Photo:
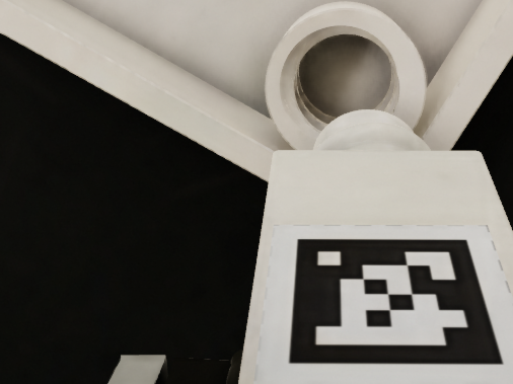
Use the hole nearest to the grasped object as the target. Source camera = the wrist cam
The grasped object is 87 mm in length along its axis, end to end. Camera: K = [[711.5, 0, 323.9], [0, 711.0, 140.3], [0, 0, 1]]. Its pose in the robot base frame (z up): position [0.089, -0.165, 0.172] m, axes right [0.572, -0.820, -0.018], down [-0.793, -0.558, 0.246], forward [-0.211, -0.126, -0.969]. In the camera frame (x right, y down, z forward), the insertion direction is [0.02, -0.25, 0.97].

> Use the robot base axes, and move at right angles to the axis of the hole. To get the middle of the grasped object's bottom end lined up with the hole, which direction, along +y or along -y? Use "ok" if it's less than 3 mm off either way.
+y
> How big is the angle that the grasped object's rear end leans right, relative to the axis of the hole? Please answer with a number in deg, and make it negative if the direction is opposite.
1
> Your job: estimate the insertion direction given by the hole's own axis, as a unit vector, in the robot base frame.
[0.00, 0.00, -1.00]
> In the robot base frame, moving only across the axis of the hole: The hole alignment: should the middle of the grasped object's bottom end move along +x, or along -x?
+x
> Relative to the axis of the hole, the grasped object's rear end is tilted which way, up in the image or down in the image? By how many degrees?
13 deg down
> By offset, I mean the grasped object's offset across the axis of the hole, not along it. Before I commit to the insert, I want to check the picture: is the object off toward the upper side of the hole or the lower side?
It's off toward the lower side in the picture.
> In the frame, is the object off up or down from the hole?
down
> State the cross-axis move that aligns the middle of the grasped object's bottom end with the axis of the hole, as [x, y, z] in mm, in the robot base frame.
[6.3, 10.0, 0.0]
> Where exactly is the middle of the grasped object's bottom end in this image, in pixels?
(366, 155)
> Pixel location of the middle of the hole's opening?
(341, 85)
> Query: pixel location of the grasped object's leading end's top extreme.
(367, 106)
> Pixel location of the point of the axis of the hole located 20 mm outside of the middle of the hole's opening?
(341, 105)
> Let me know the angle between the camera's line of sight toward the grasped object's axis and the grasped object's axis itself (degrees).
29
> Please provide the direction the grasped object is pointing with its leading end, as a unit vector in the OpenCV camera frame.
[0.01, -0.46, 0.89]
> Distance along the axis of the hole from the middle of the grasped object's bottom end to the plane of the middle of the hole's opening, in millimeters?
Can't tell exactly when looking along the axis: about 7 to 23 mm. A side view would help.
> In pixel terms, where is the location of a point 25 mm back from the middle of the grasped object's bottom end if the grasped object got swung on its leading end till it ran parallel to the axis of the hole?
(372, 199)
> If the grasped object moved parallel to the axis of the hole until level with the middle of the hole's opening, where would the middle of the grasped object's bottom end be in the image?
(363, 138)
